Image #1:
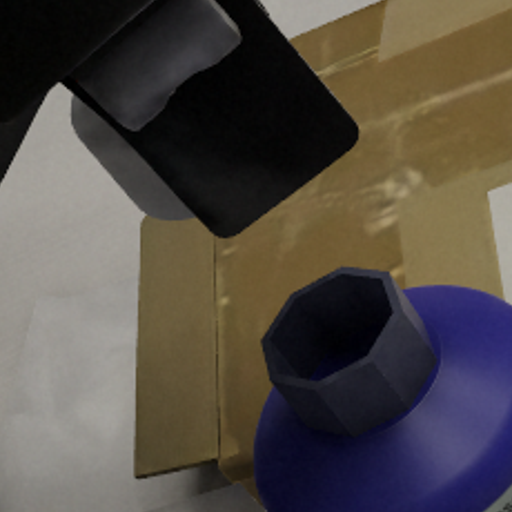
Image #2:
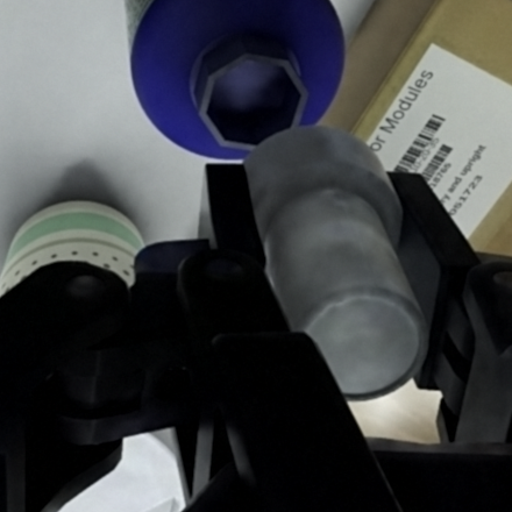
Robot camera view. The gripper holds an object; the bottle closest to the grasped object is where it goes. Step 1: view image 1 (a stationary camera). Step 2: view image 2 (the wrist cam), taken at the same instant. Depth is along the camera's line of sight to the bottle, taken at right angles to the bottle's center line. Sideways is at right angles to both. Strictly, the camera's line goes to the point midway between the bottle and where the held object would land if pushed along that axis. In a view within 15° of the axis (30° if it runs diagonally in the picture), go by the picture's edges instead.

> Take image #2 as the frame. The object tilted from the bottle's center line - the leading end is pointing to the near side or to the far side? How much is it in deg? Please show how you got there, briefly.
If it were straight, the object would be seen about 33° from end-on
It's seen about 29° from end-on
Its tail end leans 33 - 29 = 4° to the near side, so its leading end points to the far side
Answer: far side, 4 deg
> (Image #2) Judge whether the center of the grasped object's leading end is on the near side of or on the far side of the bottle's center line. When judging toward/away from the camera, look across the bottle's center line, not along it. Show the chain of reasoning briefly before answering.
Image #2: leading end at (308, 197), bottle at (253, 104)
Image #1: leading end at (219, 135), bottle at (329, 325)
Let g be the gap along the axis, d the offset away from image #2's camera, and s the offset to the right in image #2
s ≈ 3.1 mm
In image #2 it looks 19.4 mm out along the axis: 0.45 g + 0.89 d - 0.02 s = 19.4
In image #1 it looks 29.1 mm out along the axis: 0.77 g + 0.24 d + 0.59 s = 29.1
Solving: g = 34.0 mm, d = 4.7 mm
Answer: far side
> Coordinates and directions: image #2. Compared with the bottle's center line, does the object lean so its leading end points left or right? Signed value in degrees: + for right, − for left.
2
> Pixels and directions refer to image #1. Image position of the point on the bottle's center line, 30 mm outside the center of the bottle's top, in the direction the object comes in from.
(224, 185)
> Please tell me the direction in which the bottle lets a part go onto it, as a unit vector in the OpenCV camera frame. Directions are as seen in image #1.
[0.51, 0.62, 0.60]
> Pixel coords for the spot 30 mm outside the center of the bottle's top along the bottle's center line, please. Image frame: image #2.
(280, 172)
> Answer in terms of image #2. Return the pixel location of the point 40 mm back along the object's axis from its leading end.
(353, 324)
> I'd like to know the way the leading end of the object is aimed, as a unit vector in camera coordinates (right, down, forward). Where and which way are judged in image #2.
[-0.01, -0.41, 0.91]
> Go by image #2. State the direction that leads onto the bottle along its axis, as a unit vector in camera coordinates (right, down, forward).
[-0.06, -0.46, 0.89]
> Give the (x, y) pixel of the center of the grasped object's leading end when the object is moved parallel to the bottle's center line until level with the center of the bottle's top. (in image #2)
(275, 117)
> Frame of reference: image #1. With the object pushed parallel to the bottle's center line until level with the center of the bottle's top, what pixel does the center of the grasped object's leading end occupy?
(335, 295)
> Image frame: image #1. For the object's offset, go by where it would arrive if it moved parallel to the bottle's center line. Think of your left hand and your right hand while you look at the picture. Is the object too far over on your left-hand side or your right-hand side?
It's too far over on the right-hand side.
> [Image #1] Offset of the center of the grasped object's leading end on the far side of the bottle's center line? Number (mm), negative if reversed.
4.7
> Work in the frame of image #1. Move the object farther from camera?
No
